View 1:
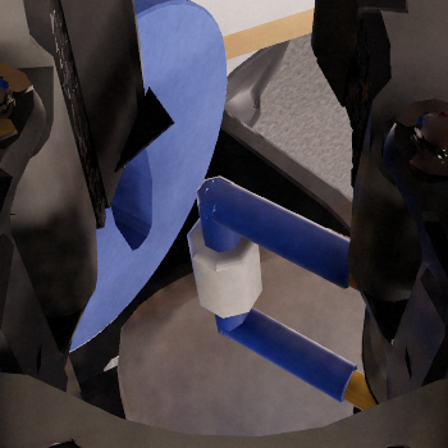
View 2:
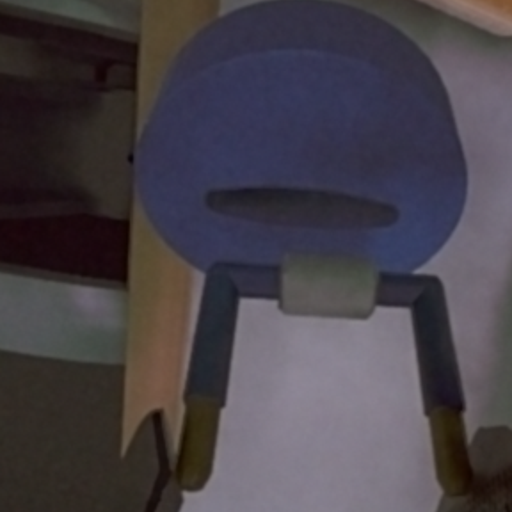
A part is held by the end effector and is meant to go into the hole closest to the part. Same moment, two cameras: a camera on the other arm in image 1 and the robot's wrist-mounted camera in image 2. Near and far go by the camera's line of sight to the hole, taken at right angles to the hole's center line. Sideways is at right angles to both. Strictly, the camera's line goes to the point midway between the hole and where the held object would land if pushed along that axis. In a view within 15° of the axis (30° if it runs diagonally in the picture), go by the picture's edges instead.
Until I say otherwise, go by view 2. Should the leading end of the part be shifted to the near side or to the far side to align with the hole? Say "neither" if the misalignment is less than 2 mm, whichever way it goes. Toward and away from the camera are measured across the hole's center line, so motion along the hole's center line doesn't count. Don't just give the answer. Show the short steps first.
View 2: leading end at [327, 261], hole at [302, 208]
View 1: leading end at [198, 248], hole at [129, 179]
Let g be the gap along the axis, d the offset away from view 2's camera, and s the offset to the right in view 2
s ≈ 8.7 mm
In view 2 it looks 15.6 mm out along the axis: 0.7 g + 0.72 d - 0.02 s = 15.6
In view 1 it looks 8.1 mm across the axis (down is positive): -0.92 d - 0.4 s = 8.1
Solving: g = 35.5 mm, d = -12.6 mm
Final answer: Far side
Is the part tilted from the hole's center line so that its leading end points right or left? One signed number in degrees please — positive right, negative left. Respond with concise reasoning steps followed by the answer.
Leading end at [327, 261]
50 mm back along its center line: [327, 419]
If it were straight, that would be at [325, 418]
The difference has a component of 2.0 px right
At about 4.09 px/mm, that's 2.0 / 4.09 = 0.5 mm
Its back end leans asin(0.5 / 50) = 1° that way, so its leading end points left
Final answer: -1
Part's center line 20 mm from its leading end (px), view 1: [259, 281]
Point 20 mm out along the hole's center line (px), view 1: [181, 206]
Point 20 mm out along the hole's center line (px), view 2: [300, 249]
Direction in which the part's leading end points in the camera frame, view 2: [-0.01, -0.79, 0.61]
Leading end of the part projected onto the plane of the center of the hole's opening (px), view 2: [327, 183]
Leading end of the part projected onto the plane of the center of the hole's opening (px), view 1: [99, 195]
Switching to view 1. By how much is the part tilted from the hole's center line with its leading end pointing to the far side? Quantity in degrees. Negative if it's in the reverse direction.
0
